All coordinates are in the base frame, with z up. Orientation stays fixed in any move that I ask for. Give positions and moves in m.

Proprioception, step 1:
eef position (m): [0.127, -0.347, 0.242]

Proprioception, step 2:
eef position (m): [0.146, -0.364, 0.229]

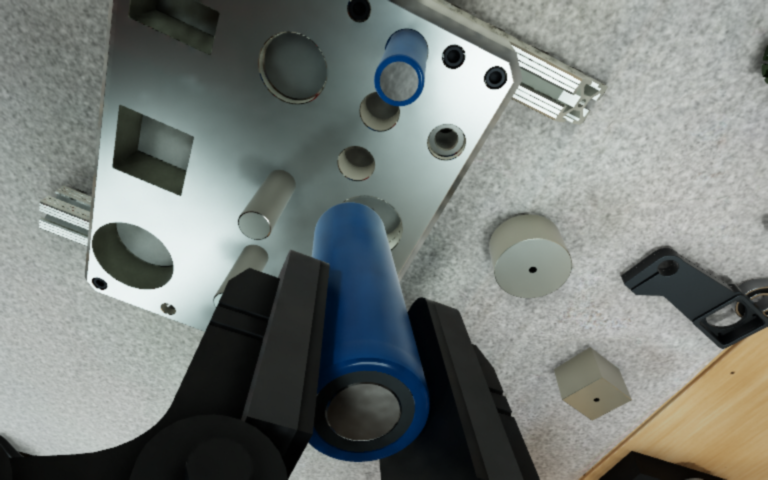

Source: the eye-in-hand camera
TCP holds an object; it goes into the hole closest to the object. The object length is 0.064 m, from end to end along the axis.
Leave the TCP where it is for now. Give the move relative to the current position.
[0.000, 0.000, 0.000]
